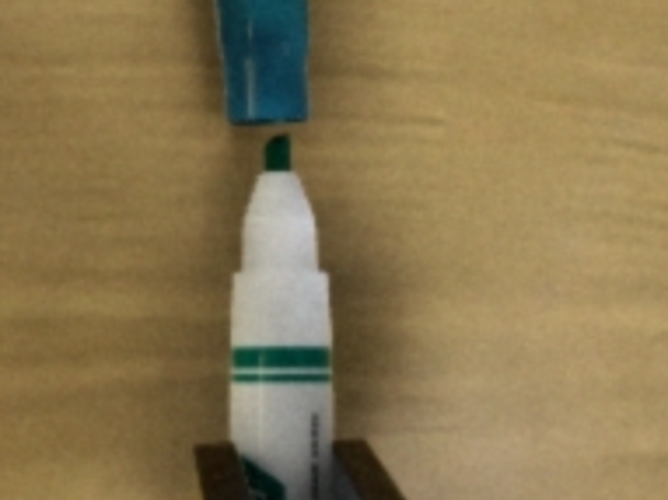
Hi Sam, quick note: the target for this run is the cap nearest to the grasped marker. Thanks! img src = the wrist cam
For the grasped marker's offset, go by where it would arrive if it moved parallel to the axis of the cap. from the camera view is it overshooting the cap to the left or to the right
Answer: to the right
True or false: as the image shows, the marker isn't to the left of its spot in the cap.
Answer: True
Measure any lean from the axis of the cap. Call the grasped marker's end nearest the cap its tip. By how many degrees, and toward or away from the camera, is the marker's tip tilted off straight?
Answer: 10 degrees, away from the camera.
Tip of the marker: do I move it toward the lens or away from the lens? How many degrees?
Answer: Toward the lens, 10°
